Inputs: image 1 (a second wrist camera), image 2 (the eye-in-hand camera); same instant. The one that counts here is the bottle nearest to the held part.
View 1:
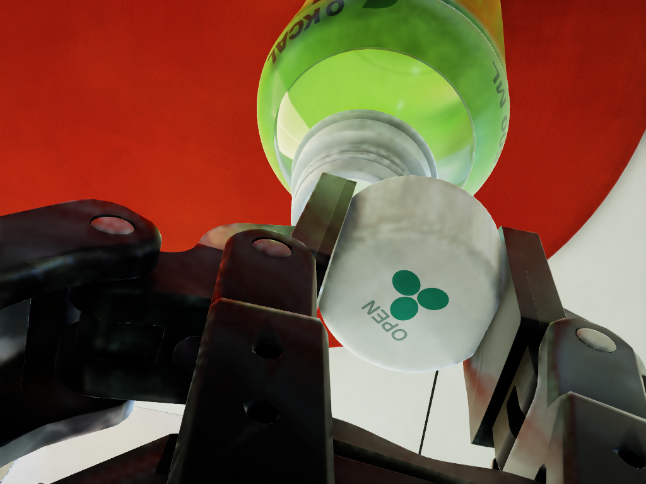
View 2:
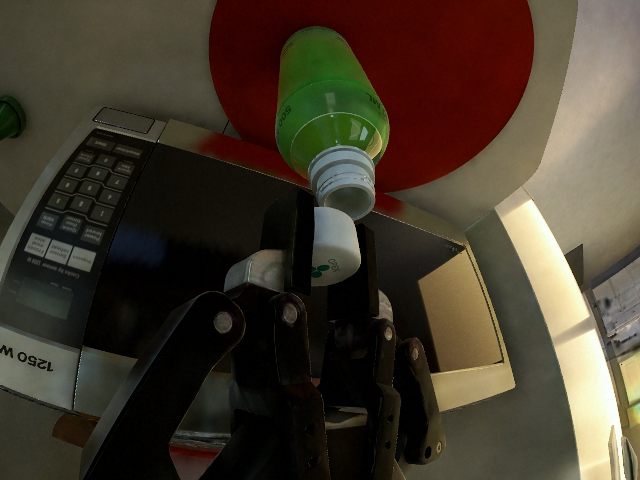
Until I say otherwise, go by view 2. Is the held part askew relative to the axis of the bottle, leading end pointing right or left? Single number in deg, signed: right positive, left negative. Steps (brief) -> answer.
Leading end at [317, 231]
10 mm back along its center line: [319, 251]
If it were straight, that would be at [319, 251]
The difference has a component of 0.1 px right
At about 2.65 px/mm, that's 0.1 / 2.65 = 0.0 mm
Its rear end leans asin(0.0 / 10) = 0° that way
Answer: 0
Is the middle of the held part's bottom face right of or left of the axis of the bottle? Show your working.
Leading end at [317, 231], bottle at [347, 204]
Gap along the axis ≈ 14.9 mm
Pushed straight on, it lands at [314, 203]
Its miss has a component of 32.4 px left
Scale that way ≈ 2.31 px/mm
Offset = 32.4 / 2.31 = 14.0 mm
Answer: left
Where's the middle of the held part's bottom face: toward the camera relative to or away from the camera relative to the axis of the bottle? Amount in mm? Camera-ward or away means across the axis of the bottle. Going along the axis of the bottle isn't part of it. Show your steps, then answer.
View 2: leading end at [317, 231], bottle at [347, 204]
View 1: leading end at [414, 247], bottle at [351, 225]
Let g be the gap along the axis, d the offset away from view 2's camera, and s the offset to the right in view 2
s ≈ -14.0 mm
In view 2 it looks 8.1 mm out along the axis: 0.74 g + 0.67 d + 0.05 s = 8.1
In view 1 it looks 0.9 mm out along the axis: 0.52 g - 0.58 d + 0.63 s = 0.9
Solving: g = 14.9 mm, d = -3.4 mm
Answer: toward, 3.4 mm
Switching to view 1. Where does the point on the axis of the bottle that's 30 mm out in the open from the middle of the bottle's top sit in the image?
[327, 316]
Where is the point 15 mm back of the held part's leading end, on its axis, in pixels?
[408, 297]
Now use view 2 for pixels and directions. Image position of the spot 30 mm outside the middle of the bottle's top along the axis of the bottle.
[358, 262]
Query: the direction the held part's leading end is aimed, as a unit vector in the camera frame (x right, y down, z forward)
[-0.09, -0.80, 0.59]
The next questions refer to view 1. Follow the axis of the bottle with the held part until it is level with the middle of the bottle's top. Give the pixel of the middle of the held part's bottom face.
[419, 207]
